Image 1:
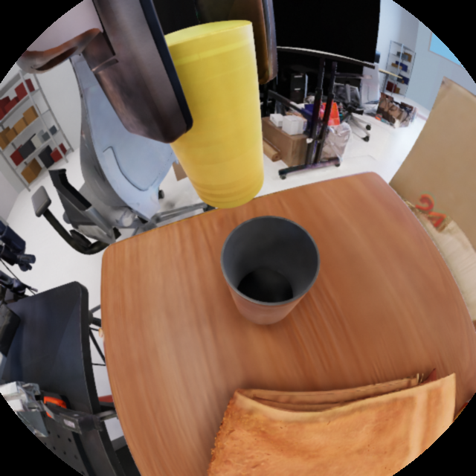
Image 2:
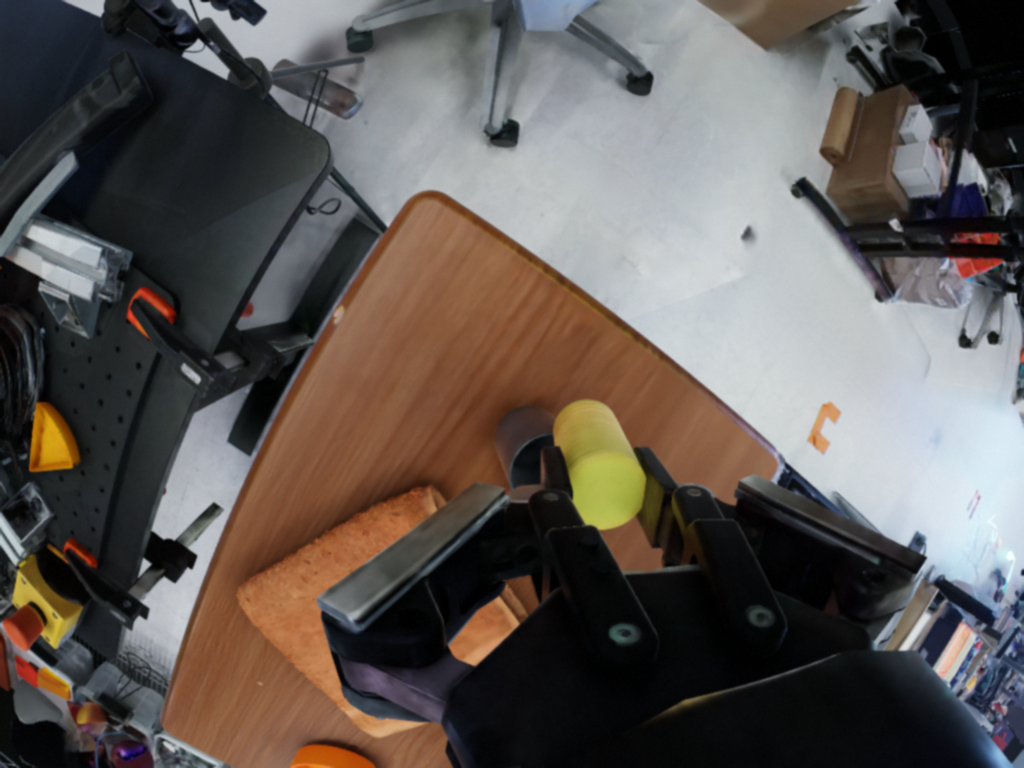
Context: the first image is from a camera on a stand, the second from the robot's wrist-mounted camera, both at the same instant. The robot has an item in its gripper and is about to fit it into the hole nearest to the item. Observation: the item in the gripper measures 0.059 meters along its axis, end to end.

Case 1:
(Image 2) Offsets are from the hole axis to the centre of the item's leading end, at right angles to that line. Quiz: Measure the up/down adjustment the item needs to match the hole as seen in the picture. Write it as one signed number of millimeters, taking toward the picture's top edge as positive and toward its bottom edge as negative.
-28.7 mm
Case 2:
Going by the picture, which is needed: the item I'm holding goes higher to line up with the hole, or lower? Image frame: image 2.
lower
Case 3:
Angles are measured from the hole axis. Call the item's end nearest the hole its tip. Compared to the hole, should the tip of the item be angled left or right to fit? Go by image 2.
Left.
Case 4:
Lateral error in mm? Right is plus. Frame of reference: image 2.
10.1 mm
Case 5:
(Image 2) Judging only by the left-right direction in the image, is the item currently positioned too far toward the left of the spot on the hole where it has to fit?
No
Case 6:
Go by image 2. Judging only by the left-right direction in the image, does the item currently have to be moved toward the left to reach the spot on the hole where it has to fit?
Yes
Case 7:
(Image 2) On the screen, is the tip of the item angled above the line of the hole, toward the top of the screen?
Yes
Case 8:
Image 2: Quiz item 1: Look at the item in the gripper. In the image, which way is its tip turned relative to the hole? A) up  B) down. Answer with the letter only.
A
